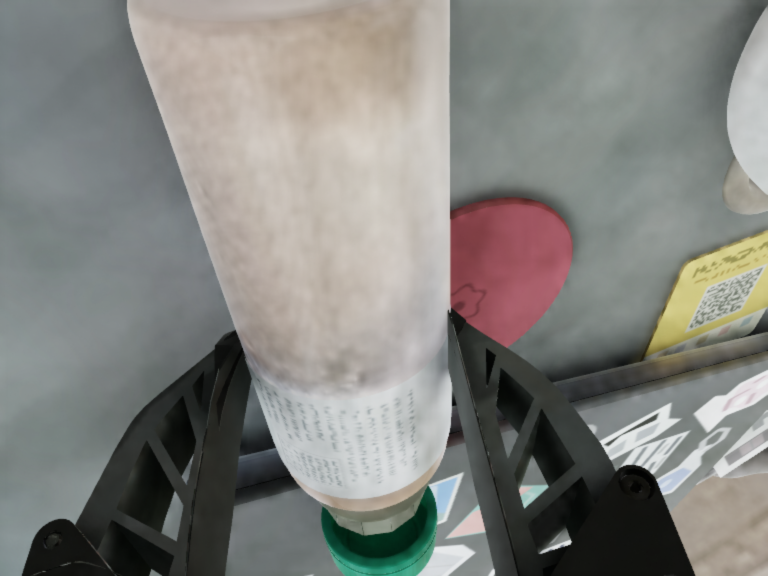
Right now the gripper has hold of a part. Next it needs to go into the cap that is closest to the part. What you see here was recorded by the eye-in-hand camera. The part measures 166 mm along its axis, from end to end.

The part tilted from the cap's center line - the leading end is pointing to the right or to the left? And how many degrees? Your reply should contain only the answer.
0°

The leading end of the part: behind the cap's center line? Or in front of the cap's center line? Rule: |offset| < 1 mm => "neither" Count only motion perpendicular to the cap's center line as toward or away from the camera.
behind

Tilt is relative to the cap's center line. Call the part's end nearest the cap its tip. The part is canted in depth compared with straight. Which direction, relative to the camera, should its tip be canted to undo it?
Toward the camera

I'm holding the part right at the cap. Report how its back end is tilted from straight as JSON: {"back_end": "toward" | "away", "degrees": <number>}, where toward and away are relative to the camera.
{"back_end": "toward", "degrees": 3}
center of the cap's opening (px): (378, 511)
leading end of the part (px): (373, 486)
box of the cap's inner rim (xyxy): [330, 469, 427, 558]
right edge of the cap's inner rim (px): (426, 502)
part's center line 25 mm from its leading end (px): (366, 445)
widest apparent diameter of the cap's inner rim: 98 px
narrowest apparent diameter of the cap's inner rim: 89 px
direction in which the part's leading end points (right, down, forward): [0.08, 0.72, 0.69]
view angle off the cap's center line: 31°
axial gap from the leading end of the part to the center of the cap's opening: 11 mm
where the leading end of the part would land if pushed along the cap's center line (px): (376, 504)
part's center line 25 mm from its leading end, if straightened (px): (366, 441)
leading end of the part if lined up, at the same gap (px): (375, 493)
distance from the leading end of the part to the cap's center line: 3 mm
